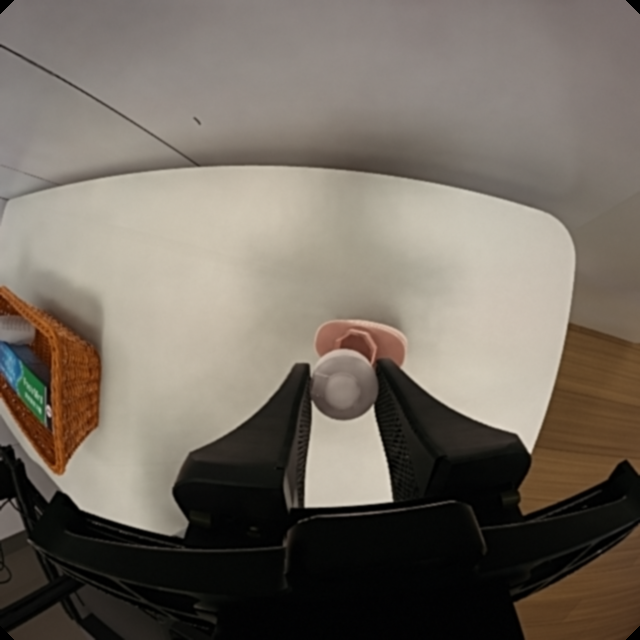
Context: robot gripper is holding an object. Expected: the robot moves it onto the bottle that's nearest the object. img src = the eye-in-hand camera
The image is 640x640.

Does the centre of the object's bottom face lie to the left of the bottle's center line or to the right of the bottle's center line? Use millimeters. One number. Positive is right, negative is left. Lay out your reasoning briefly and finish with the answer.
Leading end at (343, 379), bottle at (351, 352)
Gap along the axis ≈ 10.2 mm
Pushed straight on, it lands at (347, 374)
Its miss has a component of 4.0 px left
Scale that way ≈ 2.25 px/mm
Offset = 4.0 / 2.25 = 1.8 mm
So: -1.8
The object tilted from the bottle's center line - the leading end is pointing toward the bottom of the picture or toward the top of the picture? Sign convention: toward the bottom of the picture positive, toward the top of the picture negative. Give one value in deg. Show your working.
Leading end at (343, 379)
10 mm back along its center line: (343, 386)
If it were straight, that would be at (338, 383)
The difference has a component of 2.3 px toward the bottom of the picture
At about 2.58 px/mm, that's 2.3 / 2.58 = 0.9 mm
Its back end leans asin(0.9 / 10) = 5° that way, so its leading end points toward the top of the picture
So: -5
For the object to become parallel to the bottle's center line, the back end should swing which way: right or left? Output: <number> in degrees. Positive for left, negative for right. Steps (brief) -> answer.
Leading end at (343, 379)
10 mm back along its center line: (343, 386)
If it were straight, that would be at (338, 383)
The difference has a component of 5.7 px right
At about 2.61 px/mm, that's 5.7 / 2.61 = 2.2 mm
Its back end leans asin(2.2 / 10) = 13° that way, so its leading end points left
So: 13
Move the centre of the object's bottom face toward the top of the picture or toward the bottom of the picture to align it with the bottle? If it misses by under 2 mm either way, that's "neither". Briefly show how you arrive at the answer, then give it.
Leading end at (343, 379), bottle at (351, 352)
Gap along the axis ≈ 10.2 mm
Pushed straight on, it lands at (347, 374)
Its miss has a component of 22.2 px toward the bottom of the picture
Scale that way ≈ 2.26 px/mm
Offset = 22.2 / 2.26 = 9.8 mm
So: up
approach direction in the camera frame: [0.26, 0.01, 0.97]
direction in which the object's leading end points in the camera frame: [0.05, -0.08, 1.00]
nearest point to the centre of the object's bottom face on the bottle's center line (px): (347, 355)
